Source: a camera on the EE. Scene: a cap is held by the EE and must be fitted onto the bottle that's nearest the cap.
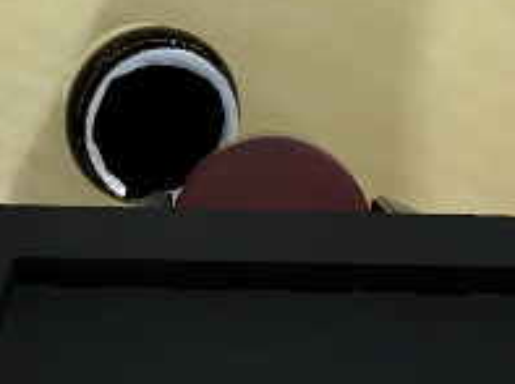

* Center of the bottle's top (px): [164, 125]
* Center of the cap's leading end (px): [271, 237]
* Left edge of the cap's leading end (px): [169, 240]
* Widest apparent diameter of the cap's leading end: 220 px
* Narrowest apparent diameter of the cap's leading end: 202 px
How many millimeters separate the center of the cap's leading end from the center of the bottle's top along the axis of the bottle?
Hard to tell when looking along the axis: about 17 to 38 mm. A side view would help.
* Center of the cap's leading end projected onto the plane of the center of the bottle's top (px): [238, 200]
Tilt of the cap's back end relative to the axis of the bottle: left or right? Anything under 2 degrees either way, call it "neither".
Left
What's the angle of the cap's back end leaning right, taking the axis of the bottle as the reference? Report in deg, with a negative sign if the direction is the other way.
-13
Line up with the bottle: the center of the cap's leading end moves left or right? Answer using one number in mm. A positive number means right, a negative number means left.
-18.4
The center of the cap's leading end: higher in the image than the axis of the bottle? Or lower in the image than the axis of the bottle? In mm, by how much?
18.0 mm lower
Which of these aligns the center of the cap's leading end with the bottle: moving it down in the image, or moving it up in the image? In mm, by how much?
18.0 mm up
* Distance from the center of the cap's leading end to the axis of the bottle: 25.7 mm
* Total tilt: 14 degrees
